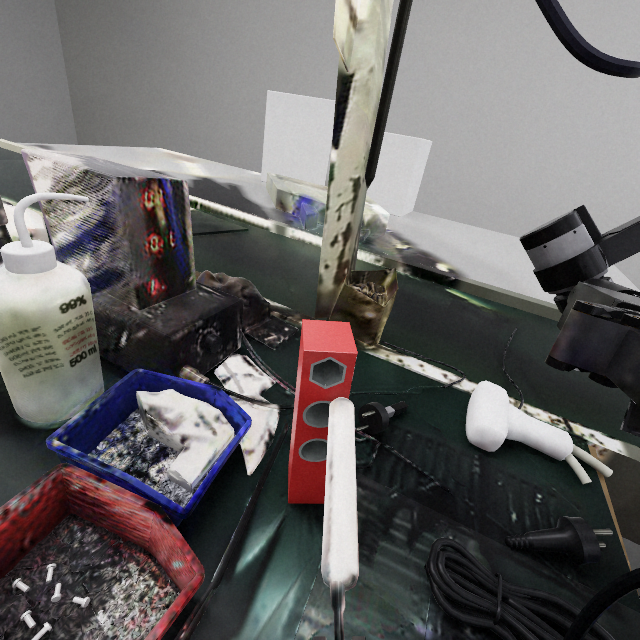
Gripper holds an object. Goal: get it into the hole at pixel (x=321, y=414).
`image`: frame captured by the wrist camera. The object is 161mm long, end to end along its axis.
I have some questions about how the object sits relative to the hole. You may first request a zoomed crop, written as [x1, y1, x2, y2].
[280, 340, 410, 470]
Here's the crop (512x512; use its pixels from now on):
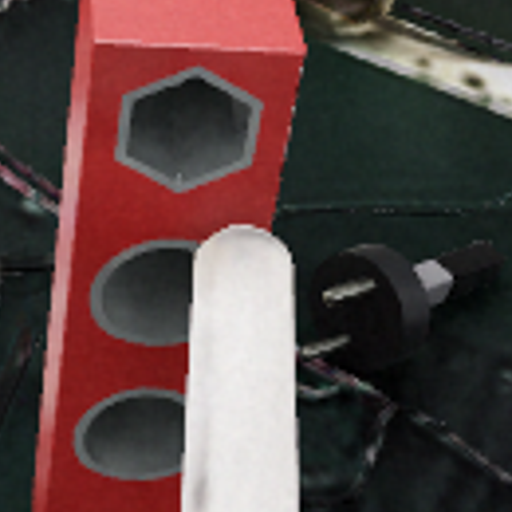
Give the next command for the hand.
Swing the object's rear end 6.9 deg right, pivoting on its leading end. Move the object 14.8 mm left and 8.4 mm away from the camera. Then guide it straight in.
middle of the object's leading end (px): [242, 252]
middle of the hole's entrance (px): [163, 295]
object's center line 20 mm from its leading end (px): [242, 341]
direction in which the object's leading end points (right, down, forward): [0.05, -0.52, 0.85]
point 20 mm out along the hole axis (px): [171, 384]
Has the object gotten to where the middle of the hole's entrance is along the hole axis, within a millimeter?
yes
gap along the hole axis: 0.6 mm
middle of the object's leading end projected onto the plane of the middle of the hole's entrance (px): [242, 249]
